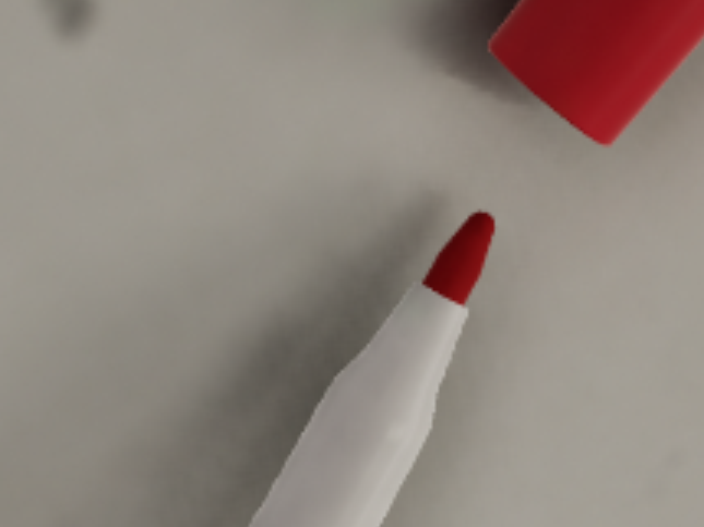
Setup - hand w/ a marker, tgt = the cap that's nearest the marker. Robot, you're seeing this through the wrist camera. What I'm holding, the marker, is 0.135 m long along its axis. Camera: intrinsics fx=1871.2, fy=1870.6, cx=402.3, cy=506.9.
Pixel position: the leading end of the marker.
(488, 212)

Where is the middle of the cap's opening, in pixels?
(547, 97)

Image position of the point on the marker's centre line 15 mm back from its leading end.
(386, 396)

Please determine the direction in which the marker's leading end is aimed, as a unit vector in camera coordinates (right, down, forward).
[0.48, -0.86, -0.16]

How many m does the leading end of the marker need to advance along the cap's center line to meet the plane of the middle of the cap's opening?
0.0090 m

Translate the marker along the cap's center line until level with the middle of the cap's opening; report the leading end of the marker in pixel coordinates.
(570, 112)

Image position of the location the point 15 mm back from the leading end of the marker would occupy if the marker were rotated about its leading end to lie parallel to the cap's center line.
(358, 370)

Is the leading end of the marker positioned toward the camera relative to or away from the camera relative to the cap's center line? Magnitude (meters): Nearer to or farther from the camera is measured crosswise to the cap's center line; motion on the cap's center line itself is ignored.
Unclear from this view: somewhere between 0.0000 m and 0.0120 m away. I'd look again from closer, or from another side.

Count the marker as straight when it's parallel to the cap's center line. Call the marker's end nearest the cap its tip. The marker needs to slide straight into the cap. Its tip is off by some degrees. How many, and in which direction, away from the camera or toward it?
8 degrees, away from the camera.

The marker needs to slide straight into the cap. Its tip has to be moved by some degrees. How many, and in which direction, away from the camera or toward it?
8 degrees, toward the camera.

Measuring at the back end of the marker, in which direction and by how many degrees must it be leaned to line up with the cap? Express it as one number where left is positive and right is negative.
+11°

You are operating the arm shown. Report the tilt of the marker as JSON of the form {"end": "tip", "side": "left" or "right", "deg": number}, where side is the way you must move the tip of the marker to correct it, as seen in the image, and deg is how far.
{"end": "tip", "side": "right", "deg": 11}
